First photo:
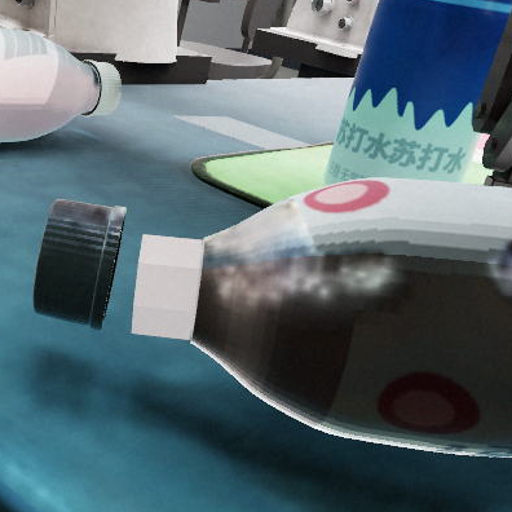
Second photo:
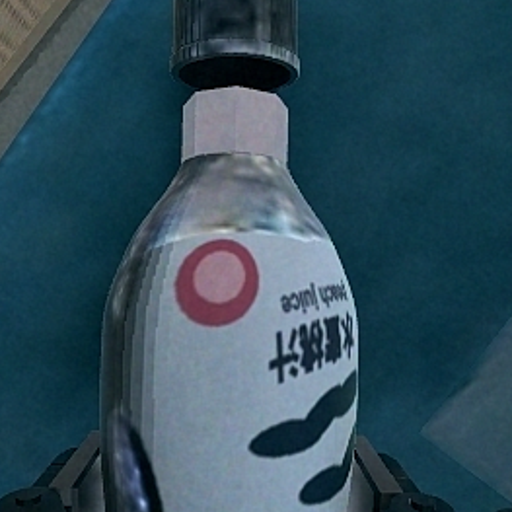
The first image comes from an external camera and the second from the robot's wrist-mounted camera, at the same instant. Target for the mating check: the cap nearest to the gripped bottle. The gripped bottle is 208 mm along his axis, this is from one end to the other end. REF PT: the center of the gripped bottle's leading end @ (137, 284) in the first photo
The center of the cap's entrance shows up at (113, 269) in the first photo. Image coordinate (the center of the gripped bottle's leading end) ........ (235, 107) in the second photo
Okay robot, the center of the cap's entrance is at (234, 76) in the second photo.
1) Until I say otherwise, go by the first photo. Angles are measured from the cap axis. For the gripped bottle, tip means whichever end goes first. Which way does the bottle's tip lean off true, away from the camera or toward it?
Away
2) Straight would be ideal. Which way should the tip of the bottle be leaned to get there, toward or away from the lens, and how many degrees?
Toward the lens, 3°
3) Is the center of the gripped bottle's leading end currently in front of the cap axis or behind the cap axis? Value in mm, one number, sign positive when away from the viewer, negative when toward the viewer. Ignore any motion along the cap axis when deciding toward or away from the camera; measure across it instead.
1.4
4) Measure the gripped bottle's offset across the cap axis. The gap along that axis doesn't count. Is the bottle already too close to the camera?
No
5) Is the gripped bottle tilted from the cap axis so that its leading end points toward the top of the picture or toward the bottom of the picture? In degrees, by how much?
5 degrees down
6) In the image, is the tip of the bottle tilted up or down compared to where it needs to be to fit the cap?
down
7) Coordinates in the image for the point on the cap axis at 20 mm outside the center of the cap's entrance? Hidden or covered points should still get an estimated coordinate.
(187, 284)
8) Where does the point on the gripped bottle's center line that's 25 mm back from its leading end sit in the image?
(231, 294)
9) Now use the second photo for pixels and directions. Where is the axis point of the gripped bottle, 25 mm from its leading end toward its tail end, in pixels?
(233, 201)
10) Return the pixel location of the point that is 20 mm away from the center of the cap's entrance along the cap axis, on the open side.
(234, 155)
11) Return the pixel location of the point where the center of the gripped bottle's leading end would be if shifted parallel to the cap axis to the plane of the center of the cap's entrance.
(235, 80)
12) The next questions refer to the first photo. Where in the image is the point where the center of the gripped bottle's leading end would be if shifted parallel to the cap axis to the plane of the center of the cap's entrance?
(112, 279)
